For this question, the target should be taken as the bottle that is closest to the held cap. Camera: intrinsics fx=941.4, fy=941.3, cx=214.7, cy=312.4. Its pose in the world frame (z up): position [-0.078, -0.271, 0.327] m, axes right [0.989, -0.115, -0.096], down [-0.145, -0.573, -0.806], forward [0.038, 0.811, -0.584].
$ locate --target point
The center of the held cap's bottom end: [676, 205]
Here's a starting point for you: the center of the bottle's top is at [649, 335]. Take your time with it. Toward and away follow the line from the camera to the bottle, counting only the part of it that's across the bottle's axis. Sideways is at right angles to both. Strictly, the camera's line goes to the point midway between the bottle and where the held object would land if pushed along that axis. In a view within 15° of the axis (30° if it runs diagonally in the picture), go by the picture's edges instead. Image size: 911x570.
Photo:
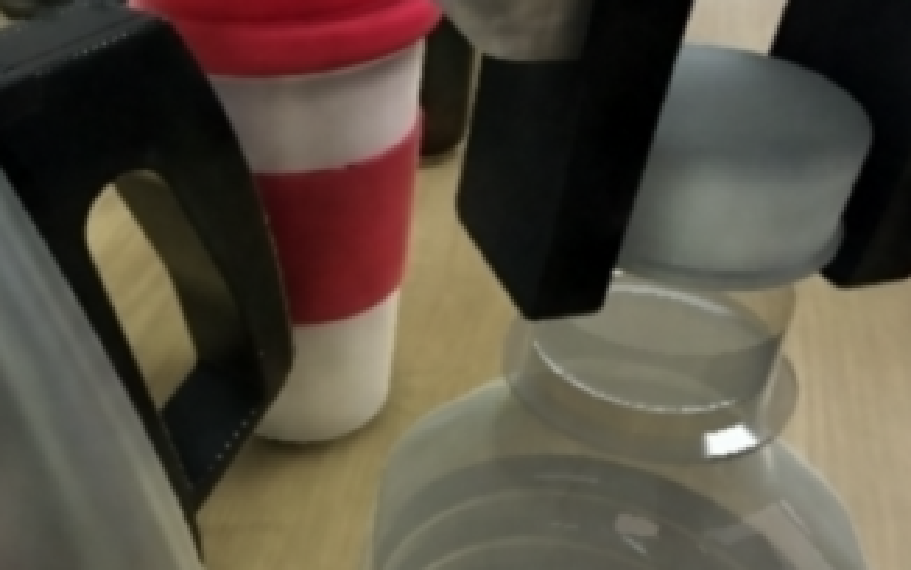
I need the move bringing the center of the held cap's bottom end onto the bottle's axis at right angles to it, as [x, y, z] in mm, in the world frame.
[-1.1, -1.9, 0.0]
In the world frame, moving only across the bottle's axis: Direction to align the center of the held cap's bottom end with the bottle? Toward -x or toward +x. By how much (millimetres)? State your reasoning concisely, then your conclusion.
Move to the right ≈ 0.1 mm, along [0.84, -0.55, 0.00]
Move away from the viewer ≈ -2.2 mm, along [0.55, 0.84, 0.00]
x: 0.1 × 0.84 + -2.2 × 0.55 = -1.1 mm
Answer: 1.1 mm -x
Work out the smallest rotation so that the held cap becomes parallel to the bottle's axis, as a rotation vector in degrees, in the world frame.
[-3, -4, 0]
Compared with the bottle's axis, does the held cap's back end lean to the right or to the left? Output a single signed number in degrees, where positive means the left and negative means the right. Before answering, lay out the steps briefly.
Bottom at [676, 205]
10 mm back along its center line: [706, 117]
If it were straight, that would be at [696, 115]
The difference has a component of 10.1 px to the right
At about 11.53 px/mm, that's 10.1 / 11.53 = 0.9 mm
Its back end leans asin(0.9 / 10) = 5° that way, so its bottom points to the left
Answer: -5
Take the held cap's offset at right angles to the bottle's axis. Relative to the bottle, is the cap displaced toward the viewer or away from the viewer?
Away from the viewer
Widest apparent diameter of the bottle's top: 253 px
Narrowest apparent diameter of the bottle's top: 136 px
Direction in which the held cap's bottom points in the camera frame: [0.02, 0.78, 0.63]
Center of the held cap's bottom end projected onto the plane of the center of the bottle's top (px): [650, 323]
